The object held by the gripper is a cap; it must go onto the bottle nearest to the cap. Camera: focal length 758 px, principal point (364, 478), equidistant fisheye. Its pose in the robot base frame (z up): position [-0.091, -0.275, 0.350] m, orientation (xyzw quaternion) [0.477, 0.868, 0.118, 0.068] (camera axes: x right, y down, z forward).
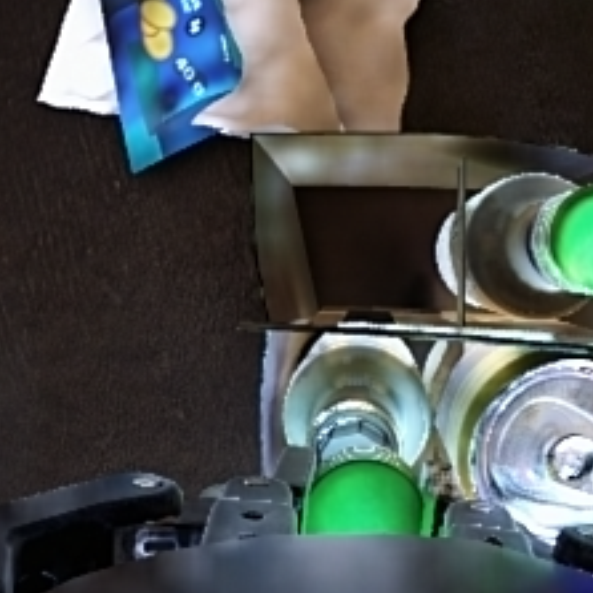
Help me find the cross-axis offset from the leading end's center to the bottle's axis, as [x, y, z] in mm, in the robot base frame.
[-3.0, -4.9, 0.0]
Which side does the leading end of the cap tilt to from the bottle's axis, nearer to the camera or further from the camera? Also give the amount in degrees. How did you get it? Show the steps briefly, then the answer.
Leading end at (364, 498)
10 mm back along its center line: (364, 509)
If it were straight, that would be at (363, 512)
The difference has a component of 2.5 px nearer to the camera
At about 4.4 px/mm, that's 2.5 / 4.4 = 0.6 mm
Its rear end leans asin(0.6 / 10) = 3° that way, so its leading end points further from the camera
=> 3° further
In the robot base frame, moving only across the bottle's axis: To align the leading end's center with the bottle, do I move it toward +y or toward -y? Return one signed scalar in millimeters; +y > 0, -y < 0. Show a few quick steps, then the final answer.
Move to the right ≈ -2.7 mm, along [-0.50, 0.87, 0.00]
Move further from the camera ≈ -5.0 mm, along [0.87, 0.50, 0.00]
y: -2.7 × 0.87 + -5.0 × 0.5 = -4.8 mm
=> -4.8
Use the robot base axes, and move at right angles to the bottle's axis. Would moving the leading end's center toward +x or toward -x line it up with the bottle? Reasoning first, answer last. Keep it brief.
Move to the right ≈ -2.7 mm, along [-0.50, 0.87, 0.00]
Move further from the camera ≈ -5.0 mm, along [0.87, 0.50, 0.00]
x: -2.7 × -0.5 + -5.0 × 0.87 = -3.0 mm
=> -x
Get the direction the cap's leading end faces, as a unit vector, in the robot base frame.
[0.05, 0.02, -1.00]
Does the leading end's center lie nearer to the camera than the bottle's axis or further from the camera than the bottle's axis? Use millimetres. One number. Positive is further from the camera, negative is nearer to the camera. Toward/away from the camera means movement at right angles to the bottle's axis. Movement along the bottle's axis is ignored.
5.0
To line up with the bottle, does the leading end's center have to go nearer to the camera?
Yes
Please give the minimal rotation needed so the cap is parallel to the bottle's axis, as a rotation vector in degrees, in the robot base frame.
[-1, 3, 0]
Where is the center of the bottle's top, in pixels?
(353, 470)
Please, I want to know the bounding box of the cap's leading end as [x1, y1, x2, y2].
[308, 443, 419, 552]
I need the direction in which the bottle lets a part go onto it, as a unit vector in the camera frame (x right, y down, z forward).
[0.01, -0.27, 0.96]
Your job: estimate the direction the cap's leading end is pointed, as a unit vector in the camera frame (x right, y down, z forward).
[0.00, -0.21, 0.98]
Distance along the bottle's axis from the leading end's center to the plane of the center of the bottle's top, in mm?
Hard to tell when looking along the axis: probably 0 to 12 mm. A look from the side would help.
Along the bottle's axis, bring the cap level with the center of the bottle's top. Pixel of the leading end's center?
(364, 491)
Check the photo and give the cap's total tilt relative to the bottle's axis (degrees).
3
